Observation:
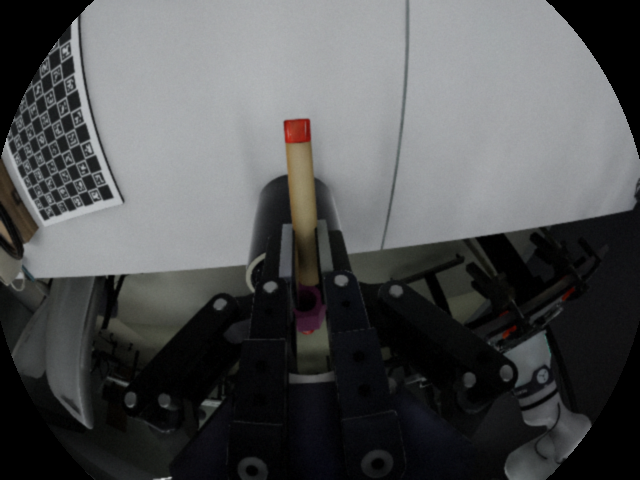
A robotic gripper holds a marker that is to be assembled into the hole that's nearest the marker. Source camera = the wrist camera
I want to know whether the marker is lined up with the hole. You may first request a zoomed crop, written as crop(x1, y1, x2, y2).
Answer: crop(270, 190, 420, 340)
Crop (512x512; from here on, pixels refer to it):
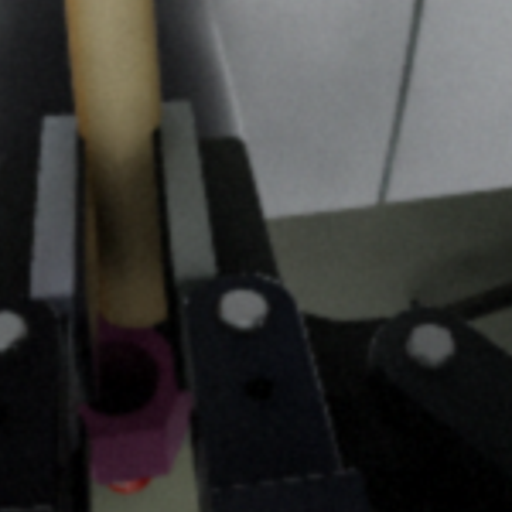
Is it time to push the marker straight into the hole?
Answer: Not yet. Swing the marker's tail end 13° towards the camera, pivoting on its leading end. Move the marker 5.3 mm left and 7.3 mm towards the camera. Then push it straight in.
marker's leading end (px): (136, 300)
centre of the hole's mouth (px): (115, 376)
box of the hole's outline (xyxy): [72, 340, 159, 415]
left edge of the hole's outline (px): (72, 382)
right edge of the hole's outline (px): (159, 370)
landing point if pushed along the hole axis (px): (141, 337)
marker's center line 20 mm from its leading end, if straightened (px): (127, 221)
